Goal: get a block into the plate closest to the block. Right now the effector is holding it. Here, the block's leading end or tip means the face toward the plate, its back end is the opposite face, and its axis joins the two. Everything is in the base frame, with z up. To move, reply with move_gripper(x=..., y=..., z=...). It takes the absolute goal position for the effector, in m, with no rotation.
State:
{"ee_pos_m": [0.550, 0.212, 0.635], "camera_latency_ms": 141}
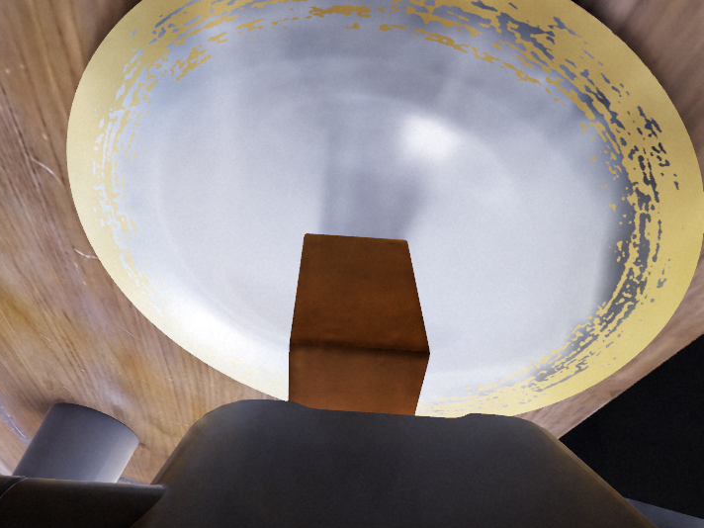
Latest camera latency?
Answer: 141 ms
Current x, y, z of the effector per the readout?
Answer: [0.550, 0.212, 0.635]
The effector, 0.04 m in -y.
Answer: move_gripper(x=0.550, y=0.172, z=0.635)
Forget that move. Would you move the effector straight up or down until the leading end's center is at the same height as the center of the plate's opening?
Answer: move_gripper(x=0.550, y=0.212, z=0.597)
